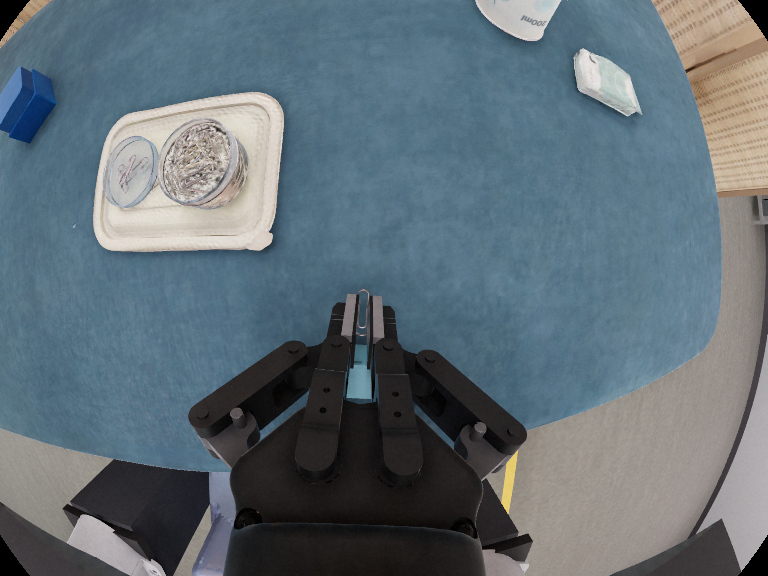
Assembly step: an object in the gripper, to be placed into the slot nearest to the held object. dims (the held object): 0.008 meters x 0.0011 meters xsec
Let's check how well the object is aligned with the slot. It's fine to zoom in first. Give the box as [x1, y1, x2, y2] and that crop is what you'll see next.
[320, 270, 430, 380]
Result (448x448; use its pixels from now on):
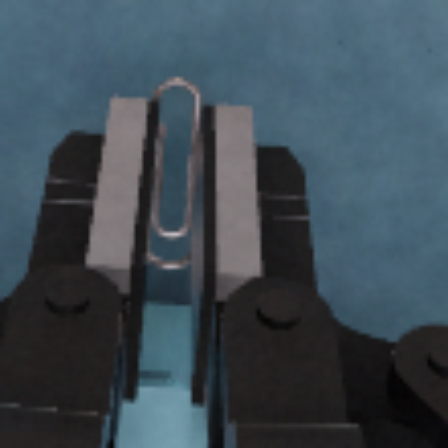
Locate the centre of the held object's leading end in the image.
[168, 269]
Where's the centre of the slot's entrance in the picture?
[161, 375]
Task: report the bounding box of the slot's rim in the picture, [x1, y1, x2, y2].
[125, 370, 197, 381]
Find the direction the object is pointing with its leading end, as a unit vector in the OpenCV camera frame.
[-0.08, 0.98, 0.20]
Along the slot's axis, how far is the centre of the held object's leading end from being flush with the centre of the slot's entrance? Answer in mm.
18.0 mm
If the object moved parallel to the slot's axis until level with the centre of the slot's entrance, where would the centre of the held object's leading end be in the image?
[160, 385]
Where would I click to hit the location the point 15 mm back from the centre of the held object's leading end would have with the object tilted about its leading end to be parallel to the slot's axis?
[175, 167]
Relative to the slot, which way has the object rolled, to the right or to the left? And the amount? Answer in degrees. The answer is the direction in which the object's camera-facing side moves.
Unclear from this view: probably between 6° left and 29° right. I'd look again from closer, or from another side.
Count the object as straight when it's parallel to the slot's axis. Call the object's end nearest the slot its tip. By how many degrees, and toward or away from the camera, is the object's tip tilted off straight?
6 degrees, away from the camera.
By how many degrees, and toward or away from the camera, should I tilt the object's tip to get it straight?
6 degrees, toward the camera.
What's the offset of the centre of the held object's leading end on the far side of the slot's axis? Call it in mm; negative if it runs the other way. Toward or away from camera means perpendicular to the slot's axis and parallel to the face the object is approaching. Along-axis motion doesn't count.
-4.5
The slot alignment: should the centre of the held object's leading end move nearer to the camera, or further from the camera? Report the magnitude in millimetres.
4.5 mm further
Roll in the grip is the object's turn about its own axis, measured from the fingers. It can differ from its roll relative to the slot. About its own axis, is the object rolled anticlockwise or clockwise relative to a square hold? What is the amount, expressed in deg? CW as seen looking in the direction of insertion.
Unclear from this view: probably between 26° clockwise and 8° anticlockwise. I'd look again from closer, or from another side.
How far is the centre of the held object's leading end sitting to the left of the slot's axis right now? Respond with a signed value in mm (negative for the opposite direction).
0.0
